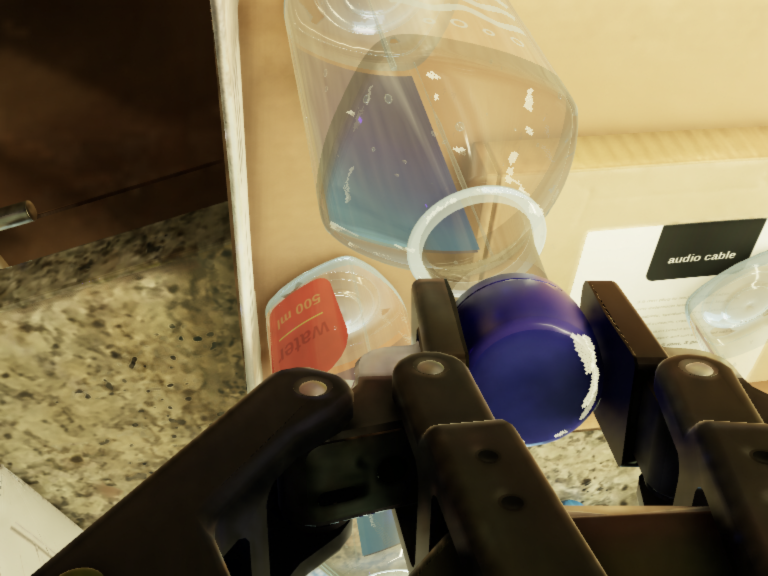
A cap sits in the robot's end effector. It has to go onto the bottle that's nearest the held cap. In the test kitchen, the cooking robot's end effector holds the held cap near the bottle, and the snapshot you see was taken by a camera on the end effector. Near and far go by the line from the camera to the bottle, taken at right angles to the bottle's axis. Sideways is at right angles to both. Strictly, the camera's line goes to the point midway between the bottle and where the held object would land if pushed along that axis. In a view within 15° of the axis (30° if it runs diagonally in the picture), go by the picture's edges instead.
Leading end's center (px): (510, 335)
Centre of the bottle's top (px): (498, 300)
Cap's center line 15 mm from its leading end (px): (524, 370)
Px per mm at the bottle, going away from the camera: 3.1
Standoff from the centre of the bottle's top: 9 mm
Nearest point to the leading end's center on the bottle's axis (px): (509, 329)
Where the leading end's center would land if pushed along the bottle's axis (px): (499, 306)
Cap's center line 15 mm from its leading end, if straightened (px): (531, 390)

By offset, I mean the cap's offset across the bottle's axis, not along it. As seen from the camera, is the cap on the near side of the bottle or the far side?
far

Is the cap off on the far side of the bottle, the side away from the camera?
Yes

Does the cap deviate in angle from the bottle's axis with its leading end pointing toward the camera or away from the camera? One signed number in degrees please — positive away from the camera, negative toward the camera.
21

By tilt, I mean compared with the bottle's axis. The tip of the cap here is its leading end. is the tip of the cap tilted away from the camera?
yes
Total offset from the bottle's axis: 2 mm
